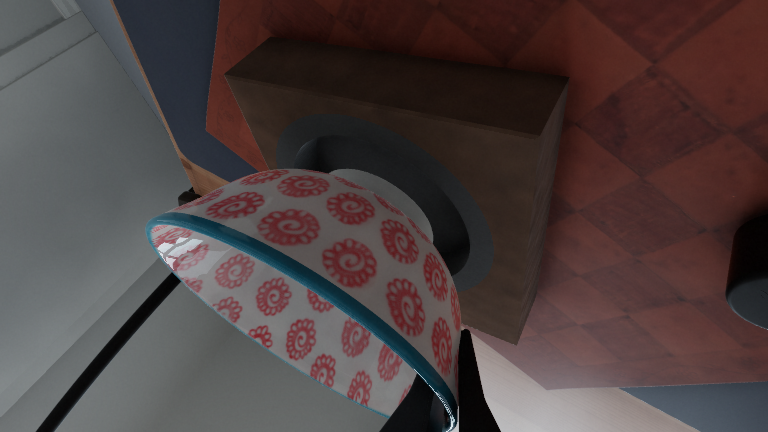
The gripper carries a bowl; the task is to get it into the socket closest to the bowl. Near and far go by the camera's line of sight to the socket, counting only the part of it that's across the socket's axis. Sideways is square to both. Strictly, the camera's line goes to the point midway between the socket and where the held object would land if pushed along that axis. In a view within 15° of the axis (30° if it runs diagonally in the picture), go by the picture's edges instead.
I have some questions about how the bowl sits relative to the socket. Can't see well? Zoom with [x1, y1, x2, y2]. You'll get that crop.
[210, 32, 610, 432]
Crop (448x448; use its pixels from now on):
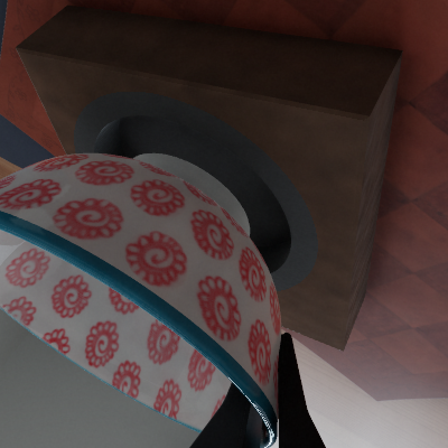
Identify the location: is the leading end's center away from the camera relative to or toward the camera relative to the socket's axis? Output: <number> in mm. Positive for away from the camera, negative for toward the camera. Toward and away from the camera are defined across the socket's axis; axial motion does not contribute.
-9.1
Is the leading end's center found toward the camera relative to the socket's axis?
Yes
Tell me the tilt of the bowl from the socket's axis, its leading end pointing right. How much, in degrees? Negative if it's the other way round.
-1
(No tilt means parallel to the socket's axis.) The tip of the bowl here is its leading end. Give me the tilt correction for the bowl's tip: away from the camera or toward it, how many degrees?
Away from the camera, 3°
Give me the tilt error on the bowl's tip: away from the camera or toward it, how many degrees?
Toward the camera, 3°
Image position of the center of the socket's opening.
(186, 205)
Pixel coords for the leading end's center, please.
(187, 202)
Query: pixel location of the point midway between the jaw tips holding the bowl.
(273, 347)
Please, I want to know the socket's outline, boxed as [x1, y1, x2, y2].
[94, 115, 291, 277]
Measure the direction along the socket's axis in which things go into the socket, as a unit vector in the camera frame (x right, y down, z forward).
[0.49, -0.70, 0.52]
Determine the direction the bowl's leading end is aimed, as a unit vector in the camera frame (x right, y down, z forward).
[0.48, -0.73, 0.48]
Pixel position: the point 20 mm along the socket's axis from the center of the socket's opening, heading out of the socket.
(159, 244)
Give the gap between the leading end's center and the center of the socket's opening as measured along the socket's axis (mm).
4.2 mm
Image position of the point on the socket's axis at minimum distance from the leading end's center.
(181, 213)
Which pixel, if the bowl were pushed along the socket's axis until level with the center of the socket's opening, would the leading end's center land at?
(193, 194)
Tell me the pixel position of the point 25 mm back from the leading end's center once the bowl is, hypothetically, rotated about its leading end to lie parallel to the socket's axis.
(150, 255)
